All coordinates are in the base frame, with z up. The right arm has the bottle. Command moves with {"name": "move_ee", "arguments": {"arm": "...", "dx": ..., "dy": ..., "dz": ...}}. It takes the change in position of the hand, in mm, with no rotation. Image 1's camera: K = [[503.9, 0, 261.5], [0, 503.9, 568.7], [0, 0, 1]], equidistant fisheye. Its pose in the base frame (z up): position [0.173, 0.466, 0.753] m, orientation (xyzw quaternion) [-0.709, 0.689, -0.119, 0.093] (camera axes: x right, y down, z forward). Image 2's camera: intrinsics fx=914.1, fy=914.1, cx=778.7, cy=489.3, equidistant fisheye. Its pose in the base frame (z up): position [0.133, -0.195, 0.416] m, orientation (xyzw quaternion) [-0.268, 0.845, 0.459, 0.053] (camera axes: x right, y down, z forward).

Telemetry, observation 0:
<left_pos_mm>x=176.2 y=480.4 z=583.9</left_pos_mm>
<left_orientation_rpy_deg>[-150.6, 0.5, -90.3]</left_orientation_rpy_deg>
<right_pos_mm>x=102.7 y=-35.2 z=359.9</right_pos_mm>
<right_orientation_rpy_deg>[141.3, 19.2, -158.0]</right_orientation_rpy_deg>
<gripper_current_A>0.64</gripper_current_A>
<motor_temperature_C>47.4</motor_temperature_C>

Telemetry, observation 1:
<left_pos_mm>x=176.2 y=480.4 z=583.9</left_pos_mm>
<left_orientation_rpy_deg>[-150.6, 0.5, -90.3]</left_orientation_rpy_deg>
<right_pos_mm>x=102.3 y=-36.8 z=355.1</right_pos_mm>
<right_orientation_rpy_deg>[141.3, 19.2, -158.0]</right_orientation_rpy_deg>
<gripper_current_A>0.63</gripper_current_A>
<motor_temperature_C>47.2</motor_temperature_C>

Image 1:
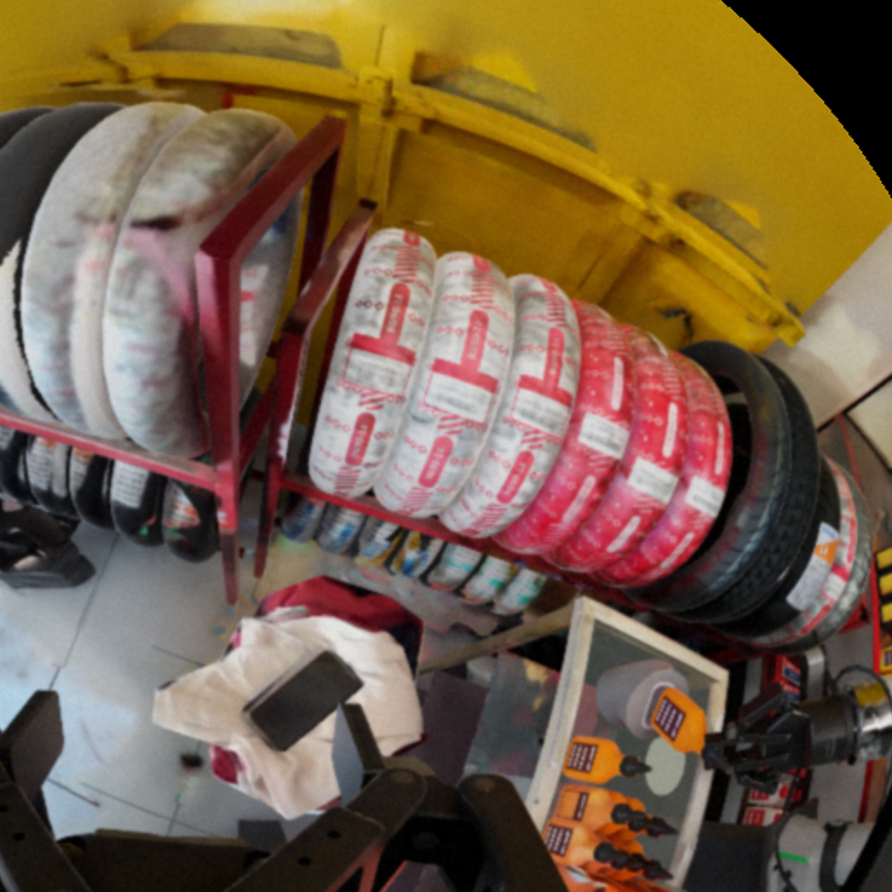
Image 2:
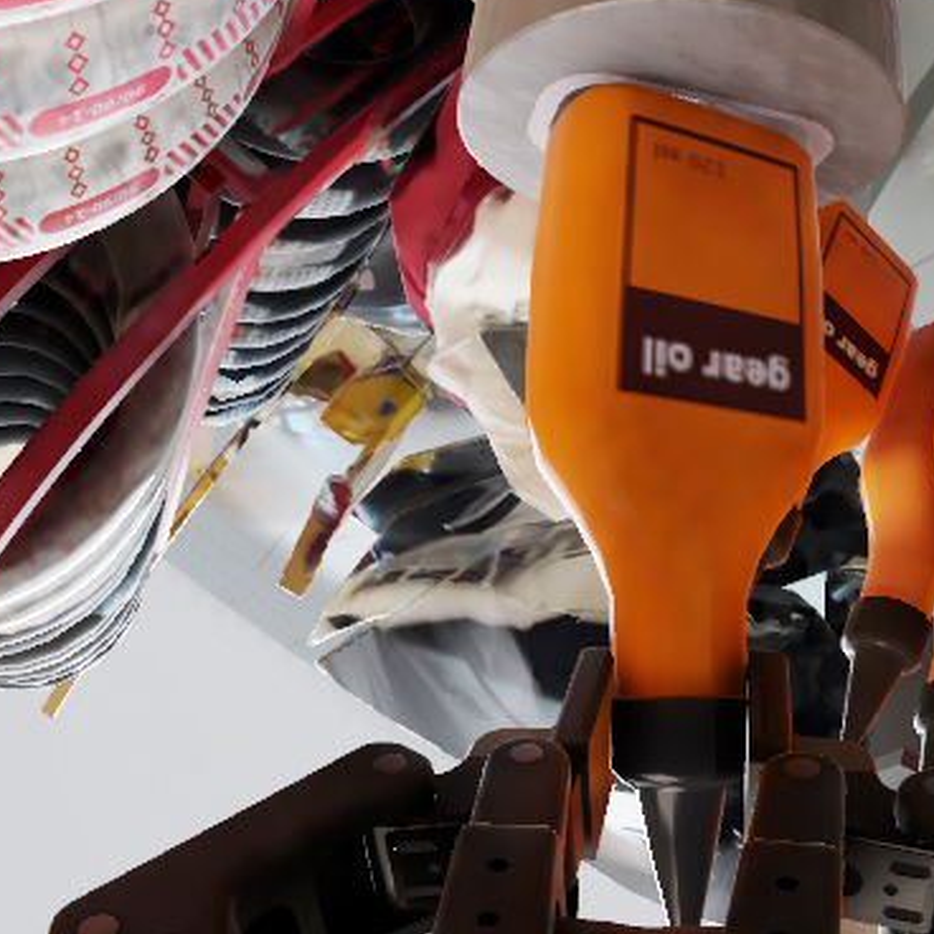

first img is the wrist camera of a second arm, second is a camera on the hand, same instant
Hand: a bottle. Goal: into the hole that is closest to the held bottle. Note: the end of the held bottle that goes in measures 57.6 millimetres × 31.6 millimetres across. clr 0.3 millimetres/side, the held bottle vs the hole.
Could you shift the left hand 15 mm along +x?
{"name": "move_ee", "arguments": {"arm": "left", "dx": 15.0, "dy": 0.0, "dz": 0.0}}
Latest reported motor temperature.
47.2 C
